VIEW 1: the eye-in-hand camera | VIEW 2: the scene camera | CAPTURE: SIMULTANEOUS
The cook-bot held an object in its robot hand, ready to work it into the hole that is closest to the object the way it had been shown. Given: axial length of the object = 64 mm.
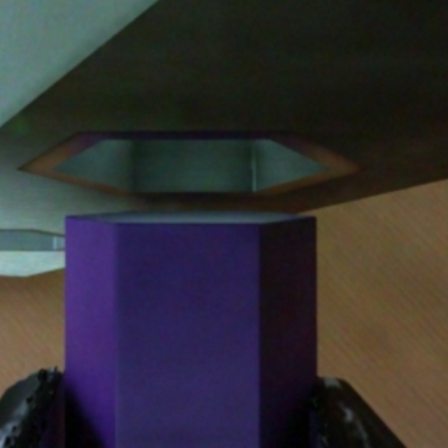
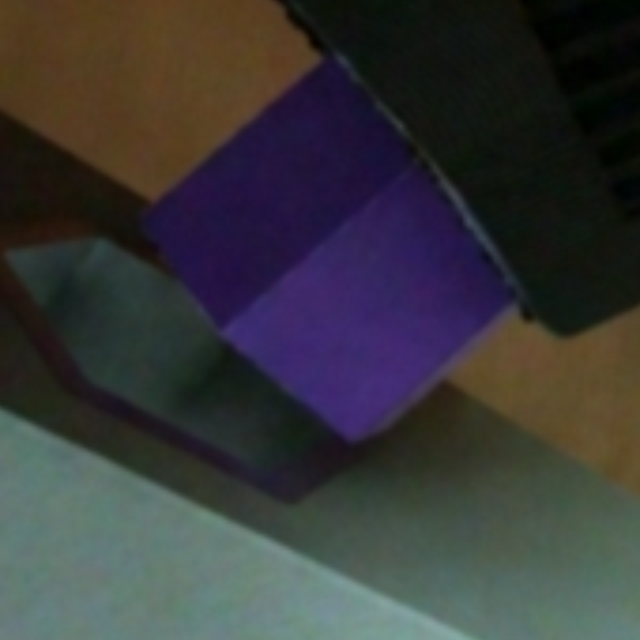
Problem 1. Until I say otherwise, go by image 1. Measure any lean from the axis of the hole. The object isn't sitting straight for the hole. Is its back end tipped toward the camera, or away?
Away

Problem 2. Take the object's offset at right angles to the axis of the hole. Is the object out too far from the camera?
Yes

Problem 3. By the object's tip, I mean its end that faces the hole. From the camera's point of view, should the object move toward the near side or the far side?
Toward the near side.

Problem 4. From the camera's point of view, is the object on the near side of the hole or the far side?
The far side.
